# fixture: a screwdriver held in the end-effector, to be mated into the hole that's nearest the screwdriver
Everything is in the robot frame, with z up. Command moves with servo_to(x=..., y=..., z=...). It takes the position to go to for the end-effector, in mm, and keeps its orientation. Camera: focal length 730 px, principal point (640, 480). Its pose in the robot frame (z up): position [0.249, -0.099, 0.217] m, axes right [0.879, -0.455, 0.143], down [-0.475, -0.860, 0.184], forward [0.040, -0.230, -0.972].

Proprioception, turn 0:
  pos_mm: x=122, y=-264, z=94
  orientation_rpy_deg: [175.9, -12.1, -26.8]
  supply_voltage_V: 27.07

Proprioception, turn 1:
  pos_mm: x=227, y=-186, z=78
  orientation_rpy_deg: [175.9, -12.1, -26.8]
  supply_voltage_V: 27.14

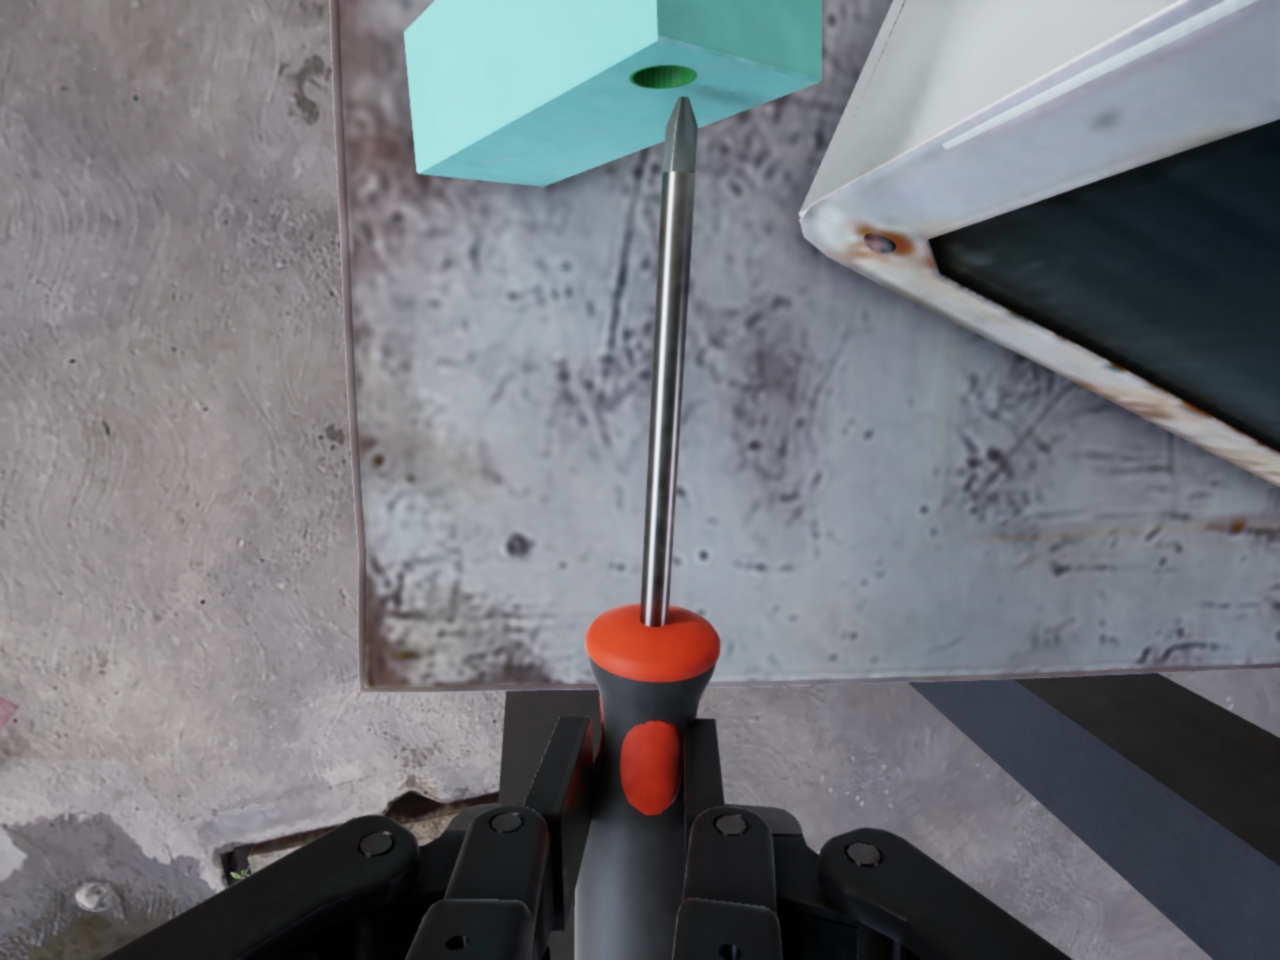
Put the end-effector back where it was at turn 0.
servo_to(x=122, y=-264, z=94)

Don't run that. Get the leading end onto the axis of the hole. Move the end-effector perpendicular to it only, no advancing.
servo_to(x=224, y=-184, z=80)
